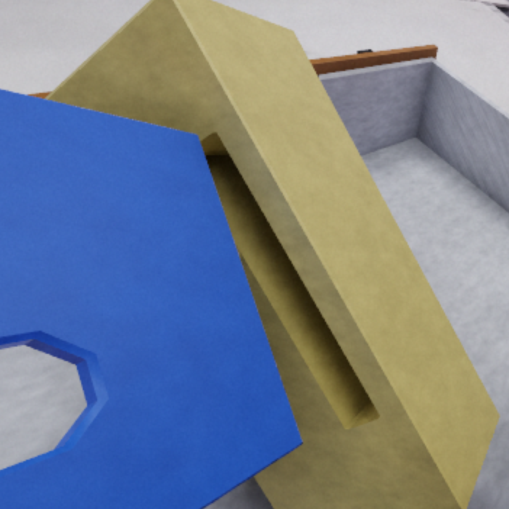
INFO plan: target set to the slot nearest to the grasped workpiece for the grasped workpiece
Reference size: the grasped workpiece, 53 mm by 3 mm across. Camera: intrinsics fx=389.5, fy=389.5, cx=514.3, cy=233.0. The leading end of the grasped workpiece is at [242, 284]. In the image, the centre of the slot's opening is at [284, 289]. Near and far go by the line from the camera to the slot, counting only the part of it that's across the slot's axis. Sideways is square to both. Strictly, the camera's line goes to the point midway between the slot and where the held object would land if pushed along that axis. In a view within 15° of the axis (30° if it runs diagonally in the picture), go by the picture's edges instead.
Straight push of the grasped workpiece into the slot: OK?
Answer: Not yet. Tilt the grasped workpiece's back end 13° down in the image, pivoting on its leading end. Shift the grasped workpiece 0.004 m down in the image. Then push it straight in.
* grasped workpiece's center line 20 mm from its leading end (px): [71, 307]
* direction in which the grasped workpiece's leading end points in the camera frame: [0.27, 0.00, 0.96]
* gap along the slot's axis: 0.008 m
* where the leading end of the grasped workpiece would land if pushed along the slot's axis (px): [282, 268]
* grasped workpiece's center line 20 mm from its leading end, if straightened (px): [85, 346]
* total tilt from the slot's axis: 13°
